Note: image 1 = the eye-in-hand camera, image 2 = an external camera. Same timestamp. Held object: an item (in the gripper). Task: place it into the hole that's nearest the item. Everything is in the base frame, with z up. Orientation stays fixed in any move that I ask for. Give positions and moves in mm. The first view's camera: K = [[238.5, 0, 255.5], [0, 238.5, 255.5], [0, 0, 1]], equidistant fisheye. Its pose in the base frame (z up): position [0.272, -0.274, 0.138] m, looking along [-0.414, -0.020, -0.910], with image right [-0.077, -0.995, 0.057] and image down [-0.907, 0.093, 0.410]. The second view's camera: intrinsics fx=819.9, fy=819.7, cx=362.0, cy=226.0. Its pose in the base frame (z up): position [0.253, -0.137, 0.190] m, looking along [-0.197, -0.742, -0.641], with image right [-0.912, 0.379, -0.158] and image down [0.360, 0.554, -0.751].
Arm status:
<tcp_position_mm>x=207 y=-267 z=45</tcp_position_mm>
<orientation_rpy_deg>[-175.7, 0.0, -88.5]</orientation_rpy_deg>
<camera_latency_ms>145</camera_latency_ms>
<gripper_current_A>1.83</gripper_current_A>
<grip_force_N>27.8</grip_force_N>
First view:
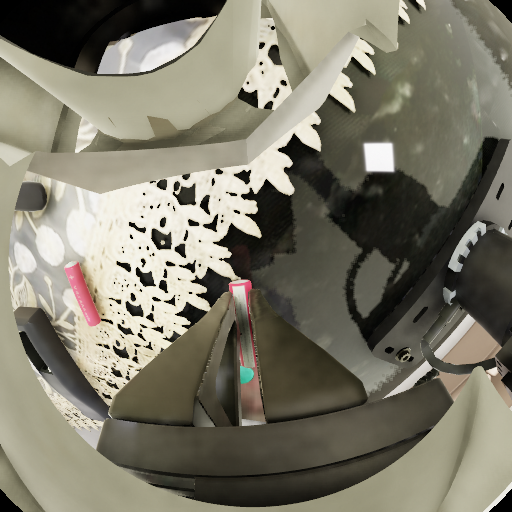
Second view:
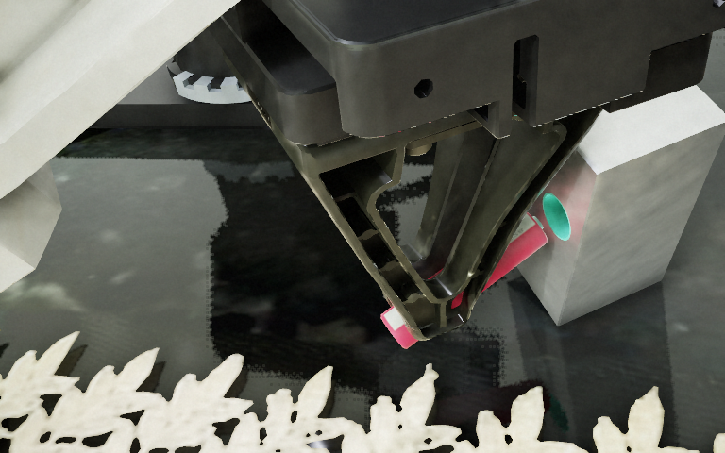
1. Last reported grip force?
27.8 N
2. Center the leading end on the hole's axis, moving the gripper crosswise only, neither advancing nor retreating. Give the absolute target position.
x=207 y=-262 z=49
